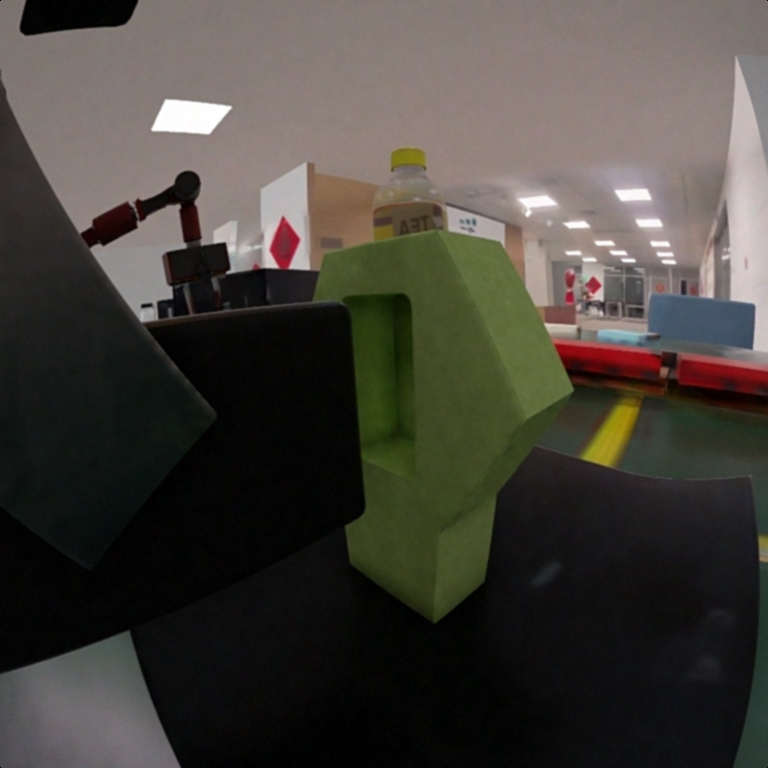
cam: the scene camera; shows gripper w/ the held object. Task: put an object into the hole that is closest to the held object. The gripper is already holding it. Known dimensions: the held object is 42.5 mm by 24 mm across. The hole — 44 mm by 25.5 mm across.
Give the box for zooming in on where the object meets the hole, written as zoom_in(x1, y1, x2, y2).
zoom_in(110, 200, 460, 550)
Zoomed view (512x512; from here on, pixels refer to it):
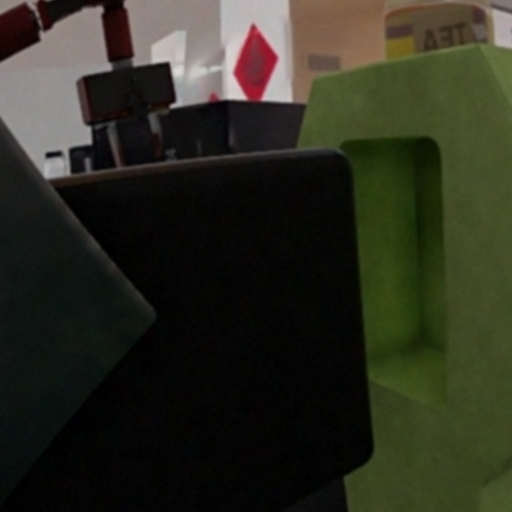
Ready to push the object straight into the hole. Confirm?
No. Tilt the object's back end 5 degrees away from the viewer, pivoting on its leading end. Shift the object 2 mm toward the top of the picture and 5 mm away from the viewer. Then guide it straight in.
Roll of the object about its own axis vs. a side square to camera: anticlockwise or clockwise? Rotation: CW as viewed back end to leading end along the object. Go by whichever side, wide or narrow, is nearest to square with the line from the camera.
Clockwise
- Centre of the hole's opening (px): (389, 271)
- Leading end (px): (313, 303)
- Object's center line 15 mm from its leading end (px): (220, 331)
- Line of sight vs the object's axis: 55 degrees
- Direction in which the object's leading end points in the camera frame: [0.68, -0.20, 0.70]
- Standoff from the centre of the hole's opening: 18 mm
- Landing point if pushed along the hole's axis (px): (409, 277)
